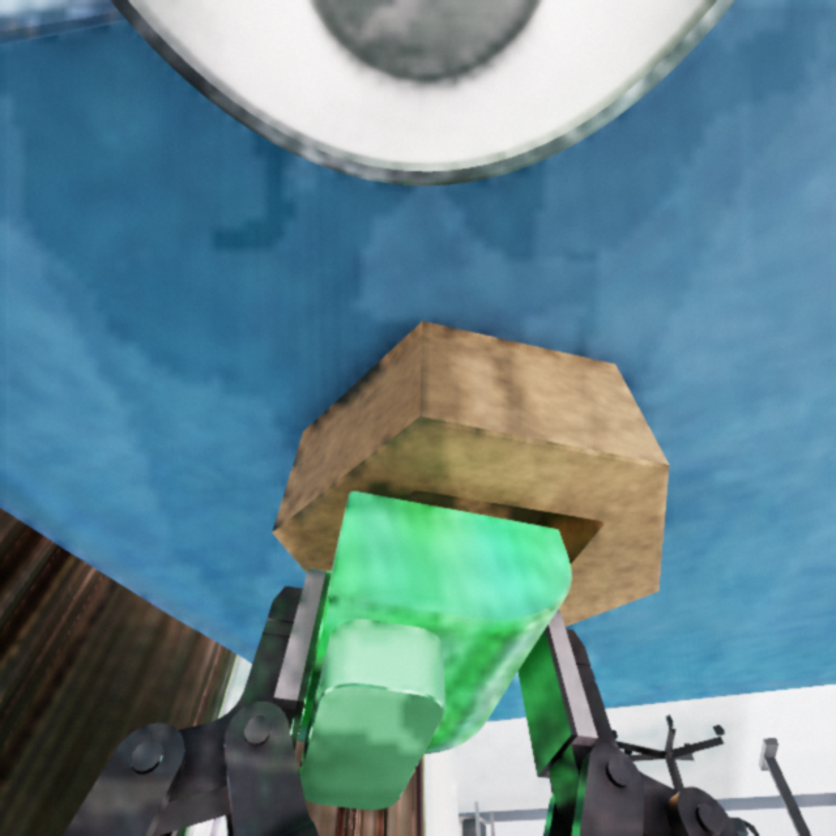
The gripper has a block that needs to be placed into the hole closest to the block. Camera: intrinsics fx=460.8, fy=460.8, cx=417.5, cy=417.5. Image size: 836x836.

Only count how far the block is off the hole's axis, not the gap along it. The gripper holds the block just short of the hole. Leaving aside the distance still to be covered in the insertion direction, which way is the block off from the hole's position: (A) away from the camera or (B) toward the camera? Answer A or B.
B

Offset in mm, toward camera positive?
10.7 mm

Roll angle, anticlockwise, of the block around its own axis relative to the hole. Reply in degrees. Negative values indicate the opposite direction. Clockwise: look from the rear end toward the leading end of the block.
0

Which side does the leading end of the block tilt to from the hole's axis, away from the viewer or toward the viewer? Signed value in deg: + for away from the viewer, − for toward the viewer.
9

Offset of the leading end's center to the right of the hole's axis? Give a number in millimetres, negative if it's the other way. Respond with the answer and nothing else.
-16.5

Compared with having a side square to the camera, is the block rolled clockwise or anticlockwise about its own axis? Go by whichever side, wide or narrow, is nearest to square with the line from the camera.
Clockwise

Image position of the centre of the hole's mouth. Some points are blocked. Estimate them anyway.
(477, 565)

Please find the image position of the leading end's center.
(428, 584)

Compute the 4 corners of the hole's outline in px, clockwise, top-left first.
(411, 488), (607, 521), (524, 620), (372, 600)

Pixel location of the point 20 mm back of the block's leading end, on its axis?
(429, 643)

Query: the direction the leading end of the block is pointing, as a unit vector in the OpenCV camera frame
[0.01, -0.52, 0.85]

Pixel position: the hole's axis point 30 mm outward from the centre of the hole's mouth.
(484, 653)

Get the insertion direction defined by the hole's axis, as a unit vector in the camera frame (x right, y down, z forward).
[0.02, -0.65, 0.76]

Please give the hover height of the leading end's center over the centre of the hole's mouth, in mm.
12.9

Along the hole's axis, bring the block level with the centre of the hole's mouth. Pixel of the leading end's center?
(428, 549)
